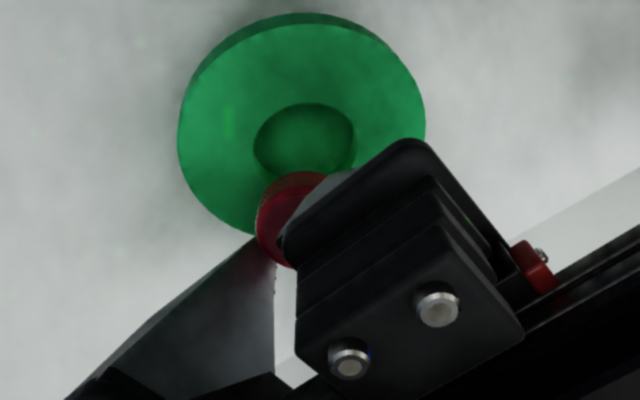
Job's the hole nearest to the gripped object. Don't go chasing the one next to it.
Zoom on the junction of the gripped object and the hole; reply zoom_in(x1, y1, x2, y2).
zoom_in(190, 50, 470, 330)
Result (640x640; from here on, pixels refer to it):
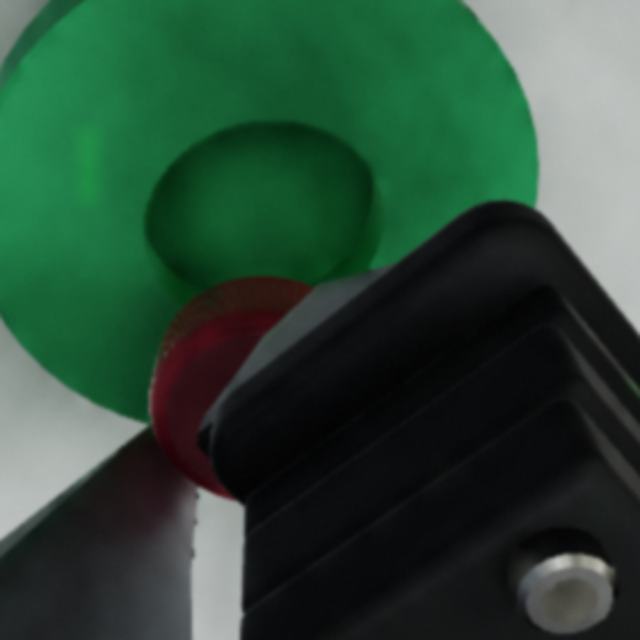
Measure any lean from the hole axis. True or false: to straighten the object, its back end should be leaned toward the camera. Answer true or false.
false
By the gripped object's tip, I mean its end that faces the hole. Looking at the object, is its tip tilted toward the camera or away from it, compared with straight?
away
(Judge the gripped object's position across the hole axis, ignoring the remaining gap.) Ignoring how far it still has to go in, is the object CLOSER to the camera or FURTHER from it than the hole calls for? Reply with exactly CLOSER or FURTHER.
FURTHER
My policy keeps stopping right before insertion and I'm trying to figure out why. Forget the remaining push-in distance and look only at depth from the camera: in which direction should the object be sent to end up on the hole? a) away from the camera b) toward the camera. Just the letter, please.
b
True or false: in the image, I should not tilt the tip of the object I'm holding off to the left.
False
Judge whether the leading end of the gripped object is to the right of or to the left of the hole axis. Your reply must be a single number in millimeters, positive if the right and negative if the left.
-4.8
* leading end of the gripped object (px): [263, 373]
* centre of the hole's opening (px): [265, 231]
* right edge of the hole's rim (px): [383, 204]
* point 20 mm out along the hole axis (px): [287, 318]
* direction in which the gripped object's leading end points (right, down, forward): [0.00, -0.46, 0.89]
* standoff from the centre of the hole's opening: 7.6 mm
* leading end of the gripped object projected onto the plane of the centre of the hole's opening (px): [256, 341]
